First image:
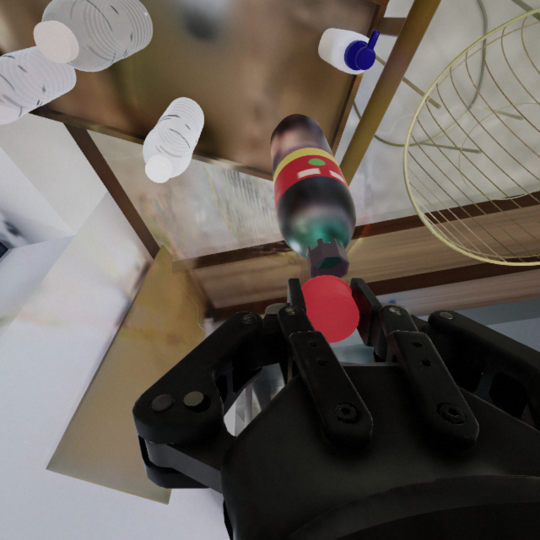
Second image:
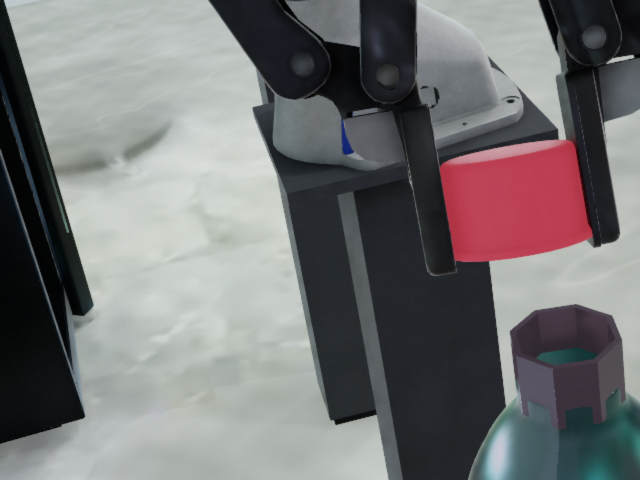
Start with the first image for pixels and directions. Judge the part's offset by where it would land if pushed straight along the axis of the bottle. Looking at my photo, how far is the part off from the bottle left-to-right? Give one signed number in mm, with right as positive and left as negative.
-7.4 mm
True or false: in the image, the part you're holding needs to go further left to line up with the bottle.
False
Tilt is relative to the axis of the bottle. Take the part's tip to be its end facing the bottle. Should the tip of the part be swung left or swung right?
It should be swung right.
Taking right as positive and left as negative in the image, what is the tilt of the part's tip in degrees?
-4°
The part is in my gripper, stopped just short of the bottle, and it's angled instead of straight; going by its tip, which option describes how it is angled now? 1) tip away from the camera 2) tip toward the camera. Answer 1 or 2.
1
